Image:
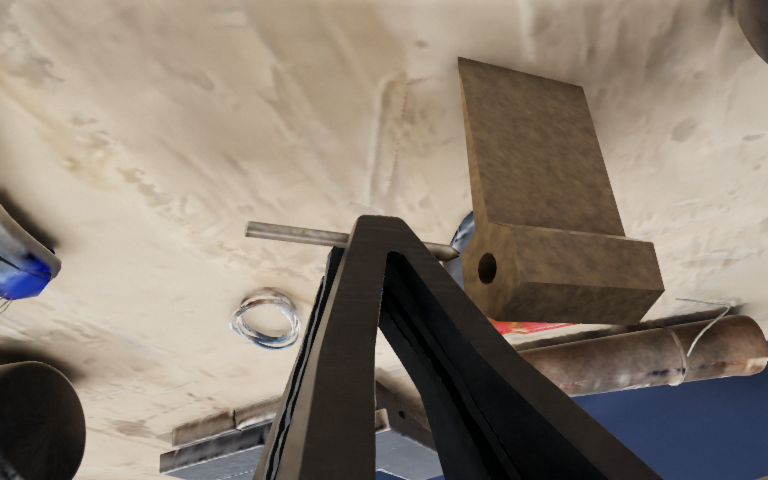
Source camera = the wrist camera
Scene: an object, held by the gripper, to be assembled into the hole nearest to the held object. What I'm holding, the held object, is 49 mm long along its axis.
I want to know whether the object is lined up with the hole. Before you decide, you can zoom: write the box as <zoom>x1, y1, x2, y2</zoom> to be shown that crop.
<zoom>410, 190, 520, 300</zoom>
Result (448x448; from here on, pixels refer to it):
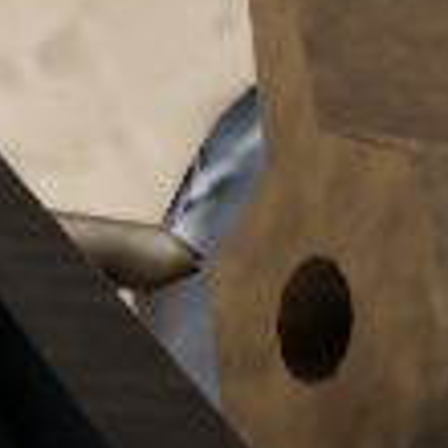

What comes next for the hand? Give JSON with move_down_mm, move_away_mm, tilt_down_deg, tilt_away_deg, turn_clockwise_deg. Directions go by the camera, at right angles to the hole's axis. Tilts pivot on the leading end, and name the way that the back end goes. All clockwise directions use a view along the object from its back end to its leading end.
{"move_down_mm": 2.7, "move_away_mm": -1.5, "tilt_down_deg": 2, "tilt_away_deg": 0, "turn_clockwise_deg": 0}
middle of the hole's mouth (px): [314, 320]
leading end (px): [197, 263]
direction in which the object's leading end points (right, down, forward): [0.91, 0.12, 0.40]
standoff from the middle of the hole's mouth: 7.0 mm
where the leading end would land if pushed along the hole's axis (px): [302, 271]
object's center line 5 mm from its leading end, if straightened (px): [120, 256]
